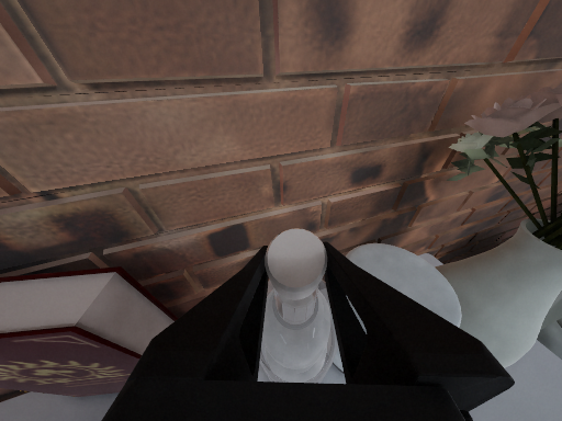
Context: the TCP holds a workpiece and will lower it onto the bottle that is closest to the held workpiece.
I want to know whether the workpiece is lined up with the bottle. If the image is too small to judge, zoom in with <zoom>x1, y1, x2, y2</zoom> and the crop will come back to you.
<zoom>230, 210, 350, 330</zoom>
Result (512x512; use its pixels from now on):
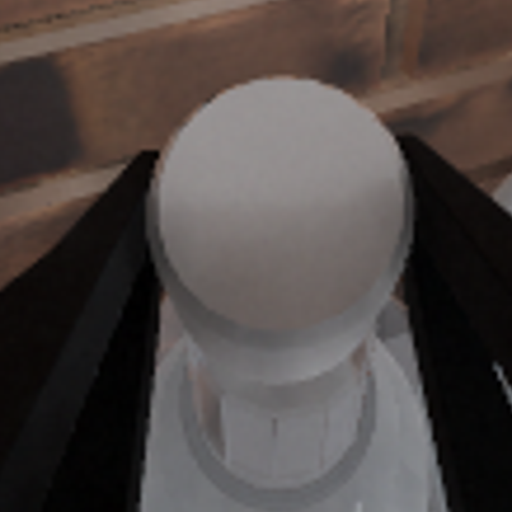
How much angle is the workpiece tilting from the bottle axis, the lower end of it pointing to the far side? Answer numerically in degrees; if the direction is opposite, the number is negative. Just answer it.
17
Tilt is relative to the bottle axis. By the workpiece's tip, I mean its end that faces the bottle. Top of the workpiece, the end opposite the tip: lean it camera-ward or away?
Away
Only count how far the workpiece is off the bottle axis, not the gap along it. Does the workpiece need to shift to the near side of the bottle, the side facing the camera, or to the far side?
near
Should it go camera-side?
Yes.
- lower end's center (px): (277, 255)
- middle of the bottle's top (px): (277, 316)
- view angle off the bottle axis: 28°
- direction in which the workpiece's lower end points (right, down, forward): [0.06, 0.56, 0.82]
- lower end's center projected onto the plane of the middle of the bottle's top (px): (276, 282)
